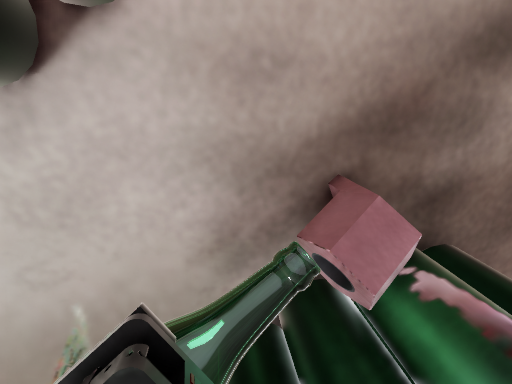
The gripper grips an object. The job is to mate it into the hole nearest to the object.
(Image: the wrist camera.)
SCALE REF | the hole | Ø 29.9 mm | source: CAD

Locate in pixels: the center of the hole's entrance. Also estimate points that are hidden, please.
(331, 272)

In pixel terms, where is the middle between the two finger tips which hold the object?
(176, 367)

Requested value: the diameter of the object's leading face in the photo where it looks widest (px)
42 px

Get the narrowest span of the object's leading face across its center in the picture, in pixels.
3 px

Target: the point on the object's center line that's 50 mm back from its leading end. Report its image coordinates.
(250, 306)

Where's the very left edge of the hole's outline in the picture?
(313, 255)

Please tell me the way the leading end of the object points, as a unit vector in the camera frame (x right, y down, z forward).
[0.76, -0.65, 0.07]

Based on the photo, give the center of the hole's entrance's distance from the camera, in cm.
16.8 cm

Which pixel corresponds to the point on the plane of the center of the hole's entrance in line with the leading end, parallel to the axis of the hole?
(310, 252)

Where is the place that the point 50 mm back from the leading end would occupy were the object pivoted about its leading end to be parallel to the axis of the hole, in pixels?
(253, 313)

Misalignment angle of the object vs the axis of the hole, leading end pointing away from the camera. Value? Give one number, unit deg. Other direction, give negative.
-9

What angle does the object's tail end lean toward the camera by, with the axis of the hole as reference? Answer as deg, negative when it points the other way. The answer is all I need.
-9

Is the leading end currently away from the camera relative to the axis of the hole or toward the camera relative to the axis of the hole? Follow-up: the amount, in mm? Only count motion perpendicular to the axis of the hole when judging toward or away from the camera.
Hard to tell from this view: somewhere between 2 mm toward and 9 mm away. I'd look again from closer, or from another side.

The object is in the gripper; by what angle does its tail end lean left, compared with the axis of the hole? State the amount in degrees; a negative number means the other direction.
+6

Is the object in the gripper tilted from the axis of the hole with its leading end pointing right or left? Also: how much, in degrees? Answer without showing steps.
Right, 6 degrees

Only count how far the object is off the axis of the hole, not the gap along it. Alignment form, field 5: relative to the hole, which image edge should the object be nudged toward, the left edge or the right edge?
Right edge

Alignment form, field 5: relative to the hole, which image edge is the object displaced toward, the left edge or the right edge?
Left edge
